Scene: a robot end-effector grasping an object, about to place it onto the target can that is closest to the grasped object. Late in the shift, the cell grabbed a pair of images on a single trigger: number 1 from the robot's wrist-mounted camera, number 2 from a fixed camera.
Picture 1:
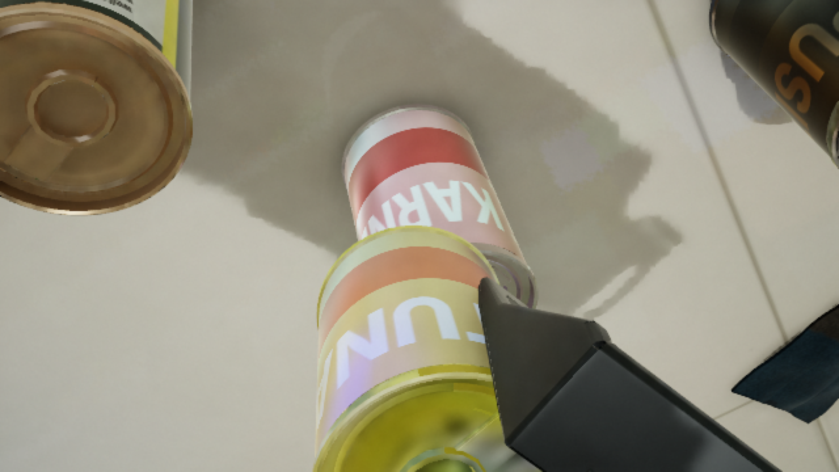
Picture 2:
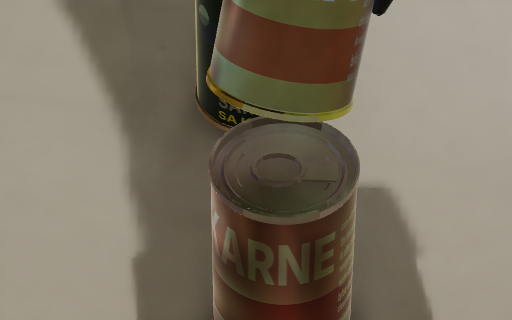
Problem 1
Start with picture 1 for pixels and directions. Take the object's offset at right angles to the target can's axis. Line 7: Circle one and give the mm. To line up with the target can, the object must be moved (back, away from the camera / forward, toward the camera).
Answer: Back, away from the camera, 21 mm

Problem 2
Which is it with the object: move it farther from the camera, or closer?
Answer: Move it farther from the camera, 21 mm.

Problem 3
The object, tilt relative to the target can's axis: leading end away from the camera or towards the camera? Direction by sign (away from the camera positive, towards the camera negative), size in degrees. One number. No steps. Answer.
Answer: +21

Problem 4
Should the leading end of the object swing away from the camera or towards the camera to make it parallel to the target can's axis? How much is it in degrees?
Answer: towards, 21°
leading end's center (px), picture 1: [410, 311]
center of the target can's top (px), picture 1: [457, 312]
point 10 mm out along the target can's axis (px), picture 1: [465, 336]
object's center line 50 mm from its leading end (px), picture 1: [430, 411]
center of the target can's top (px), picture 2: [284, 163]
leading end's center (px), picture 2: [279, 91]
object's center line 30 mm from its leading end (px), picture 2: [294, 13]
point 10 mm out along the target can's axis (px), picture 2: [284, 142]
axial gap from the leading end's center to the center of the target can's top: 12 mm
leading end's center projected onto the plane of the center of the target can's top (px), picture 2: [279, 116]
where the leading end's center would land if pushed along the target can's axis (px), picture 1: [402, 282]
